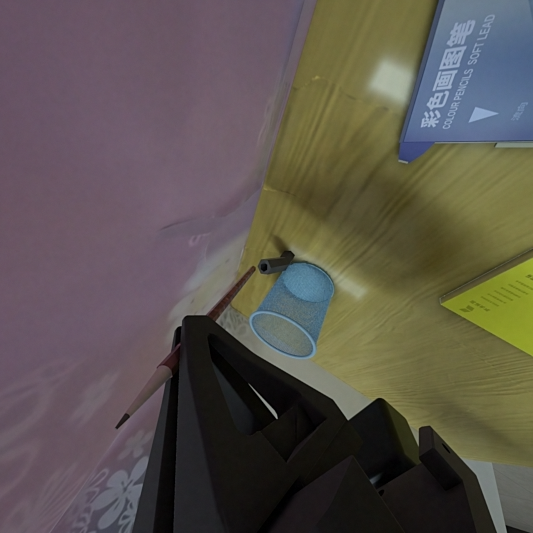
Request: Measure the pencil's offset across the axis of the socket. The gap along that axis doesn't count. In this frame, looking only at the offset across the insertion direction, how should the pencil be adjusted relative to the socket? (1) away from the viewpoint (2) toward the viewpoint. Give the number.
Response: 2
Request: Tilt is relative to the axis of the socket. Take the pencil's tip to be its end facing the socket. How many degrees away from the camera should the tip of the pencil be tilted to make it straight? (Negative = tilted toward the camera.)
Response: -26.0°
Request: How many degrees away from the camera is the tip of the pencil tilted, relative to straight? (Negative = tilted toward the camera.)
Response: 26.0°
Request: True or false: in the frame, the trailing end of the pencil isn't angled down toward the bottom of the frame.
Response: False
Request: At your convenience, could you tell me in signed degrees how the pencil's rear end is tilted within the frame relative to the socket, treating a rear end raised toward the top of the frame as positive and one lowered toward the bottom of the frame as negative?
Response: -12.0°
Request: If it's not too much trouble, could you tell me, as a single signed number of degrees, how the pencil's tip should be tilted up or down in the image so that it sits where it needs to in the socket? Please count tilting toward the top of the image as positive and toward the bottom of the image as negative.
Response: -12.0°
